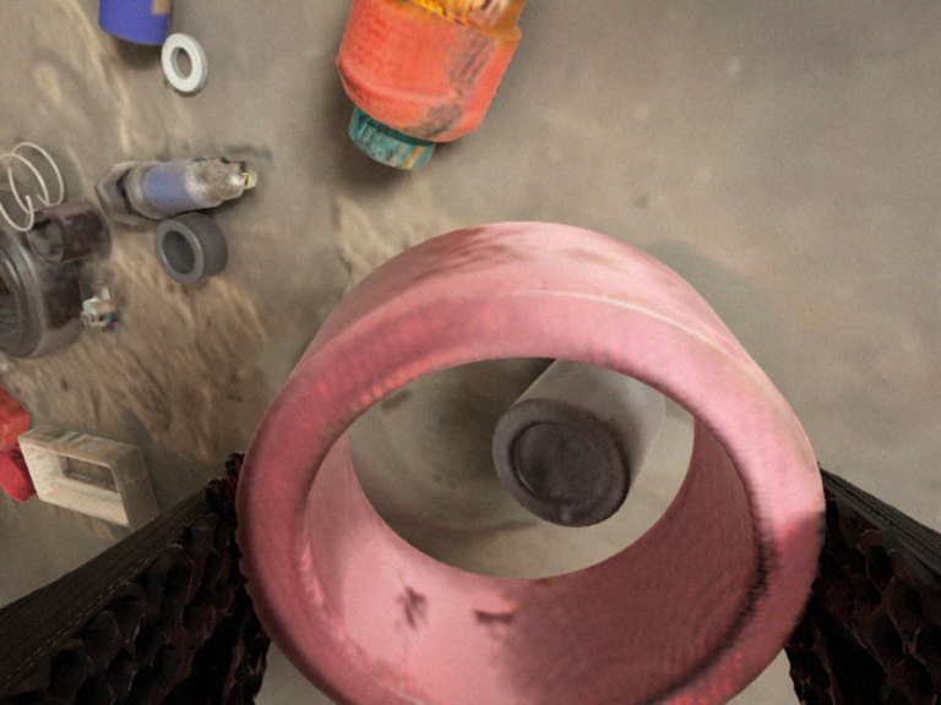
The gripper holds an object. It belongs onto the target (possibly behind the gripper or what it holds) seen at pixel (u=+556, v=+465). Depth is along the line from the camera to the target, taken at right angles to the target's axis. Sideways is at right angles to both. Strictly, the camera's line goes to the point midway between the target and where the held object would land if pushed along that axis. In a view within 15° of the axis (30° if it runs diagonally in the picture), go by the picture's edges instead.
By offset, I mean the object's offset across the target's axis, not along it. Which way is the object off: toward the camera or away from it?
Toward the camera, 13.6 mm.
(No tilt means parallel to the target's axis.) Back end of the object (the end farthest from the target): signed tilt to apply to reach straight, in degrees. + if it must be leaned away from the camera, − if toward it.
13°
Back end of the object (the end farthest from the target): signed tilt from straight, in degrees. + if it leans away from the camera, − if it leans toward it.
-13°
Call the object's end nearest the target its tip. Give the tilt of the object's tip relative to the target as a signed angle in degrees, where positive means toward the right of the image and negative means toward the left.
-21°
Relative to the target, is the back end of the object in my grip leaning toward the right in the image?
Yes
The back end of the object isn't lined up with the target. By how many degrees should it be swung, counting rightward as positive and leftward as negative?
-21°
